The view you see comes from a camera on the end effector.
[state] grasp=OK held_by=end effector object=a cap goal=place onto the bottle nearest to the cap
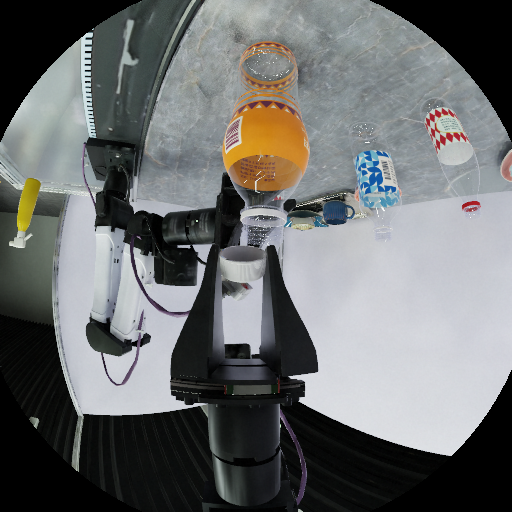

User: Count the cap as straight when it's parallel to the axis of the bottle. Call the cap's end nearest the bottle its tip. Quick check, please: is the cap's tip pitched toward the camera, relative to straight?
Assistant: Yes
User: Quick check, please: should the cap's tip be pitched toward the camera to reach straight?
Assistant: No
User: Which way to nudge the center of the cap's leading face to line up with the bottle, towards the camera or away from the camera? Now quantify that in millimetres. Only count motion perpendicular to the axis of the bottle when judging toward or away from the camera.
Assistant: Hard to tell from this view: somewhere between 4.0 mm towards and 12.0 mm away. A closer look or another angle would help.
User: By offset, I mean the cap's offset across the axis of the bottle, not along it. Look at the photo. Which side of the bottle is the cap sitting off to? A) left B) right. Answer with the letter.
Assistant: A
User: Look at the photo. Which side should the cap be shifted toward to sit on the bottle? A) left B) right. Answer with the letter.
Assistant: B
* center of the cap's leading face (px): (243, 252)
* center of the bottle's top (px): (262, 242)
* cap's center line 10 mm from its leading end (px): (242, 267)
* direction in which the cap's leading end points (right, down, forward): [0.04, -0.93, -0.37]
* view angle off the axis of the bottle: 80.7°
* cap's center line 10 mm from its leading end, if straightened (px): (242, 268)
